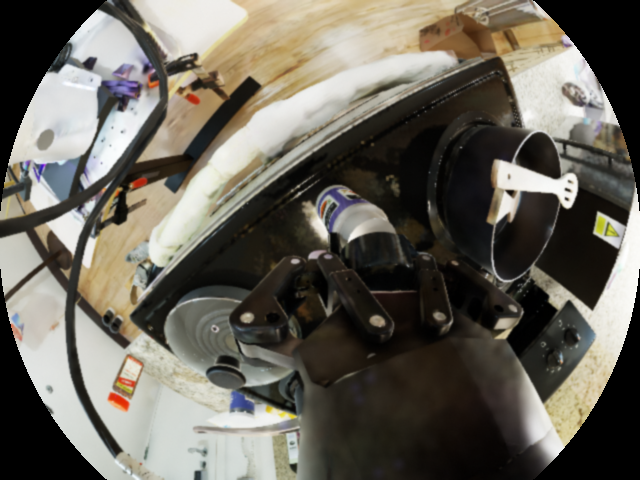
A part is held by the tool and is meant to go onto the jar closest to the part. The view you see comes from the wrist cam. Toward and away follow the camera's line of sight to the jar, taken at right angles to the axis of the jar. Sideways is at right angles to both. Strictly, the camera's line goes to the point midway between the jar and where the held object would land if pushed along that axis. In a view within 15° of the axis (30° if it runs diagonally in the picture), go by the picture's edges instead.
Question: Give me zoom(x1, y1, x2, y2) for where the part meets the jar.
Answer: zoom(310, 190, 430, 310)
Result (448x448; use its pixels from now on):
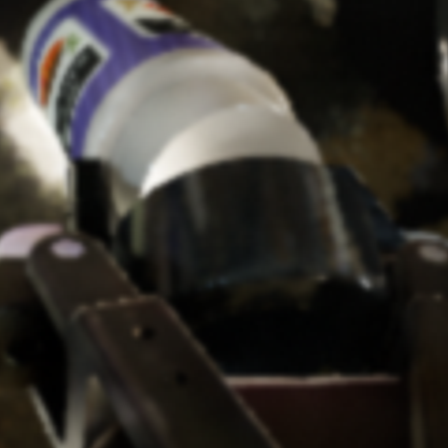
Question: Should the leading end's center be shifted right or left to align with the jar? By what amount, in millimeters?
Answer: right, 3.7 mm
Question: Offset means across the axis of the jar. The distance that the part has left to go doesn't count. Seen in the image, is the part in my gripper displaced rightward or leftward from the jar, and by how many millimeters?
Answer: Leftward, 3.7 mm
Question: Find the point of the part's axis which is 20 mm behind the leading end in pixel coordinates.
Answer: [257, 346]
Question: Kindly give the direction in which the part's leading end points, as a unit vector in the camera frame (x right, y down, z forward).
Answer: [0.01, -0.76, 0.65]
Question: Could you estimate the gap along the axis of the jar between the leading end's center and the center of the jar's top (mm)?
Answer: 15.5 mm
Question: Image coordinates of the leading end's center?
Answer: [241, 243]
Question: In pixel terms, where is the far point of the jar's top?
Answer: [285, 264]
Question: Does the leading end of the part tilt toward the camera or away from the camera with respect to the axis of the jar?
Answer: toward
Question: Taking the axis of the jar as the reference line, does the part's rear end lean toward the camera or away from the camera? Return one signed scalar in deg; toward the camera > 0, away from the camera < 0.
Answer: -13.1
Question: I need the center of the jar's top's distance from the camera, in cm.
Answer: 15.7 cm
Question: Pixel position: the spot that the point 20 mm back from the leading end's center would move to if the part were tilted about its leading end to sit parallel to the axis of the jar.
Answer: [291, 304]
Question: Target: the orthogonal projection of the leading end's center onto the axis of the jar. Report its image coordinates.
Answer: [268, 241]
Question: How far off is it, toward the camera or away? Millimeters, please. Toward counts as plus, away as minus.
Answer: +3.5 mm
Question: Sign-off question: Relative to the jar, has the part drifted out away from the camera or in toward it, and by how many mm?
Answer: In toward the camera, 3.5 mm
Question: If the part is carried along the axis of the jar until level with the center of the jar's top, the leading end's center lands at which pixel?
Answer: [209, 205]
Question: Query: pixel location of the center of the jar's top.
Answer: [234, 203]
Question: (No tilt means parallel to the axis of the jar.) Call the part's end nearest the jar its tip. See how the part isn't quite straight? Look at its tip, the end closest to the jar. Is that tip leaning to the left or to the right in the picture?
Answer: Right
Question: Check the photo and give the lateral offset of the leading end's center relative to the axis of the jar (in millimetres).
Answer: 5.1 mm
